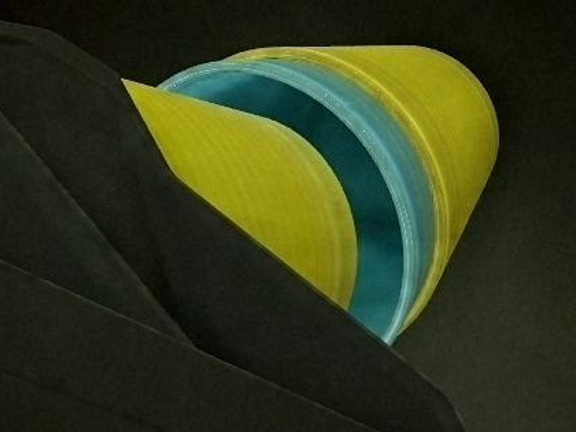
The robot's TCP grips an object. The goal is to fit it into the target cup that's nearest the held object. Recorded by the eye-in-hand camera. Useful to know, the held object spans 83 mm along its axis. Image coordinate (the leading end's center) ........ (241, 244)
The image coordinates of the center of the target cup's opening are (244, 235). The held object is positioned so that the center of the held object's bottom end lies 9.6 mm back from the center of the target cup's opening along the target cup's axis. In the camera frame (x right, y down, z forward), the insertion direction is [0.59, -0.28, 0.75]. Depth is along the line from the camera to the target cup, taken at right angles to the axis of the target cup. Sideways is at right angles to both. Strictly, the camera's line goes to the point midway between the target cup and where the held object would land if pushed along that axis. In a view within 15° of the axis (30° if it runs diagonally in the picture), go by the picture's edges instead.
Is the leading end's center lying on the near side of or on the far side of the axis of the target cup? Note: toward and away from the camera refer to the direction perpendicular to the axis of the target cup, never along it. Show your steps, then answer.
Leading end at (241, 244), target cup at (244, 235)
Gap along the axis ≈ 9.6 mm
Pushed straight in, it lands at (263, 230)
Its miss has a component of 19.4 px to the near side
Scale that way ≈ 3.63 px/mm
Offset = 19.4 / 3.63 = 5.3 mm
=> near side
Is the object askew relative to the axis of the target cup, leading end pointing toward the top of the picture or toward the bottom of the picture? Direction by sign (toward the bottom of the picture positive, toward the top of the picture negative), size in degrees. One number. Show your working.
Leading end at (241, 244)
10 mm back along its center line: (213, 250)
If it were straight, that would be at (216, 260)
The difference has a component of 10.4 px toward the top of the picture
At about 4.97 px/mm, that's 10.4 / 4.97 = 2.1 mm
Its rear end leans asin(2.1 / 10) = 12° that way, so its leading end points toward the bottom of the picture
=> 12
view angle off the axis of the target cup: 37°
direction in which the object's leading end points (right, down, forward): [0.64, -0.07, 0.76]
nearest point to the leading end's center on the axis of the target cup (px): (221, 249)
